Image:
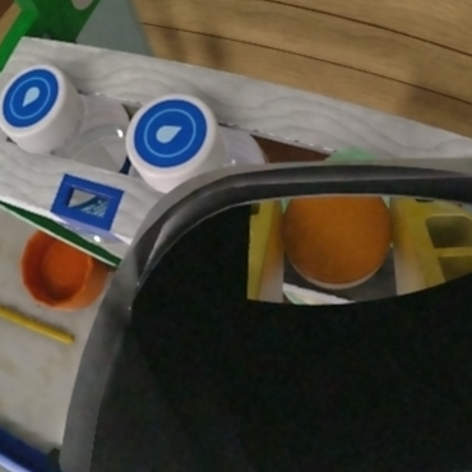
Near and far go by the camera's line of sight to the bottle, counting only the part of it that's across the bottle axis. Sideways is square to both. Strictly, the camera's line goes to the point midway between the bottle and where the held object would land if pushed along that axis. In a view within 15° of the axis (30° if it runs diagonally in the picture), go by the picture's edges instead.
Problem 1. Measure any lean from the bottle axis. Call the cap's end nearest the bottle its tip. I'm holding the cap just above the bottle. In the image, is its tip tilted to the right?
Yes

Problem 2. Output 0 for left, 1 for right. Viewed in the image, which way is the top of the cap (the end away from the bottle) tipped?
0

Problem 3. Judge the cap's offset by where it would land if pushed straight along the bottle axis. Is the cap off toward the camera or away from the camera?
toward the camera

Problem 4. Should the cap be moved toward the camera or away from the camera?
away from the camera

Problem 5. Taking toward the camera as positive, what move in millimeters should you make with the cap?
-17.7 mm

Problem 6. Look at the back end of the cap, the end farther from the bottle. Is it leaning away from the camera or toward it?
Toward it
